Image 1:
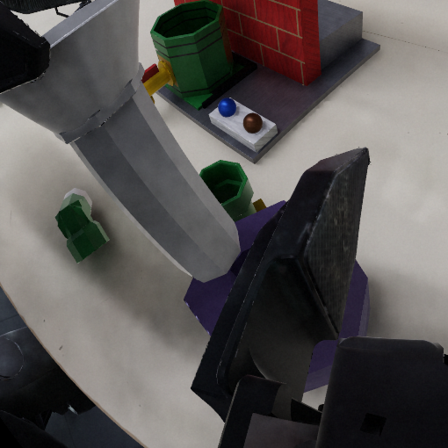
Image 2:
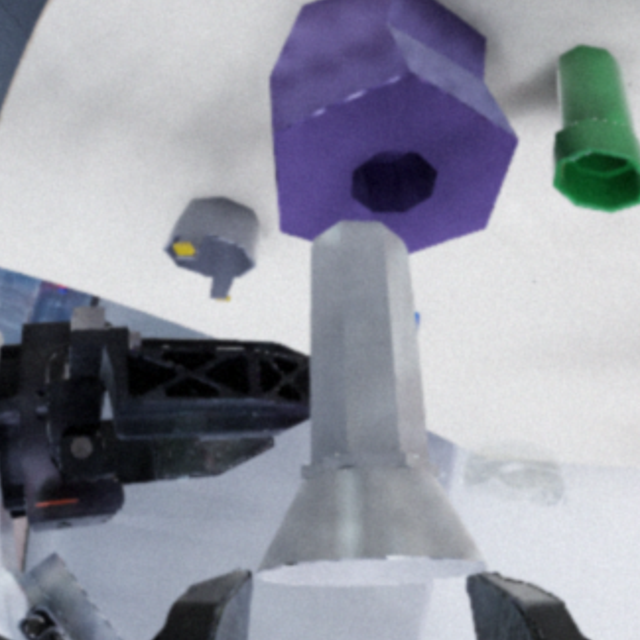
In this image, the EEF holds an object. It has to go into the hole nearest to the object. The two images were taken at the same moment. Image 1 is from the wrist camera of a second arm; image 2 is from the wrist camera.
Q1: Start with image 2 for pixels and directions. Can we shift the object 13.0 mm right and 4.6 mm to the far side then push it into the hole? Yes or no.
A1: No. Swing the object's tail end 5° right, pivoting on its leading end. Then make that move, and push it straight in.

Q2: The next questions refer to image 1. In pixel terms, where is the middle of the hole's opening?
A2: (255, 268)

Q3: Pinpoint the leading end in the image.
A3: (212, 252)

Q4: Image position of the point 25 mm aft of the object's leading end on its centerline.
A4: (167, 201)

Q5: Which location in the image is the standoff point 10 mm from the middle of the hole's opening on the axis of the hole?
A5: (241, 253)

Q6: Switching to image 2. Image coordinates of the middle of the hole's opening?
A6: (393, 183)

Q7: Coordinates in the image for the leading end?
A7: (357, 249)

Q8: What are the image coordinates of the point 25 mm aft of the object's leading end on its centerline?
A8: (361, 331)

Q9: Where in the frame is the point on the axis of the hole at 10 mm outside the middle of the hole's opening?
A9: (400, 205)

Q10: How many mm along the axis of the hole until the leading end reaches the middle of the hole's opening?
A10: 27.8 mm

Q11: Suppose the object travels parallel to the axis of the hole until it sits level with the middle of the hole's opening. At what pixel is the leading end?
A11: (344, 180)

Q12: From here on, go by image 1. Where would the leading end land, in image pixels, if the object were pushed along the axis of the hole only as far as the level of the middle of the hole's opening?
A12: (256, 297)
